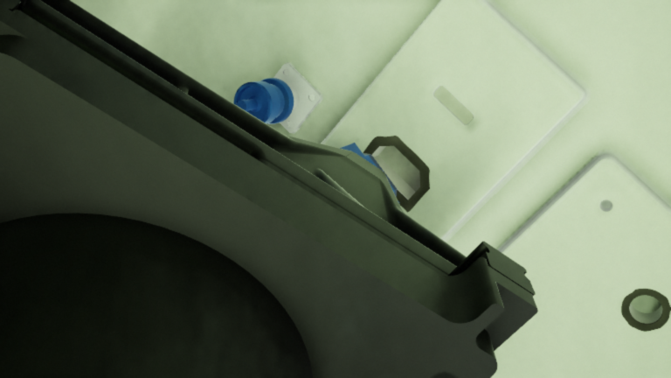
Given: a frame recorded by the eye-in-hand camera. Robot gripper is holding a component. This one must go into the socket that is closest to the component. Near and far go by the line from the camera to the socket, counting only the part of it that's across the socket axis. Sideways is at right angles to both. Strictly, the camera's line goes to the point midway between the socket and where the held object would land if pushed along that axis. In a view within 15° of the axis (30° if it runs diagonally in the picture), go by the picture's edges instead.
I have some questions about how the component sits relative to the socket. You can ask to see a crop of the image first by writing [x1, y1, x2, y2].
[350, 80, 490, 220]
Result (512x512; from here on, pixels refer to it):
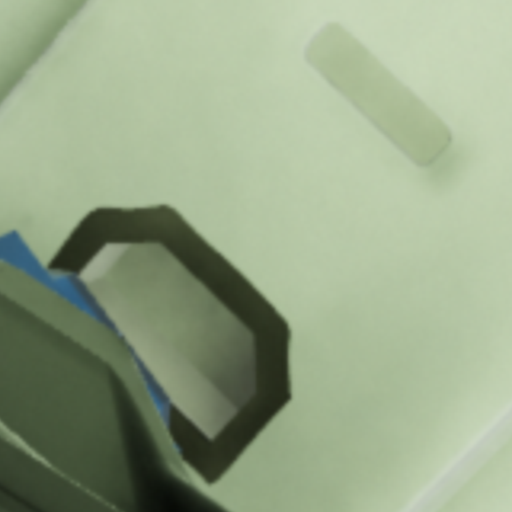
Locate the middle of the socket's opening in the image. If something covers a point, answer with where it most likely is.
[169, 329]
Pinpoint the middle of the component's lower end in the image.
[86, 364]
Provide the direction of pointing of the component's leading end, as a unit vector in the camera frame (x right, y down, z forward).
[0.39, -0.18, 0.90]
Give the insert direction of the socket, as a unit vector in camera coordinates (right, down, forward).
[0.39, -0.18, 0.90]
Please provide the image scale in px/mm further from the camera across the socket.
10.9
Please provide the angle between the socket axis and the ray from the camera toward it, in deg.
20°
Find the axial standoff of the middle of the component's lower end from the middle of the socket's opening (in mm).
15.9 mm
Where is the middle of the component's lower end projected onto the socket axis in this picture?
[108, 360]
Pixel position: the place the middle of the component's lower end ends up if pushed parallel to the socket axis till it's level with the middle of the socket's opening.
[149, 333]
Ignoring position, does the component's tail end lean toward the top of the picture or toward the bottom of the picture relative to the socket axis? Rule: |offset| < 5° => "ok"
ok
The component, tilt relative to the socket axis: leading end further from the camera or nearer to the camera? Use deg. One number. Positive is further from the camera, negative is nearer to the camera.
0
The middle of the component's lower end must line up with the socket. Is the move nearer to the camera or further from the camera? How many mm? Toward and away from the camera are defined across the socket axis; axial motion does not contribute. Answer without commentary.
Nearer, 1.8 mm
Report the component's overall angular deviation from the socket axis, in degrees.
0°
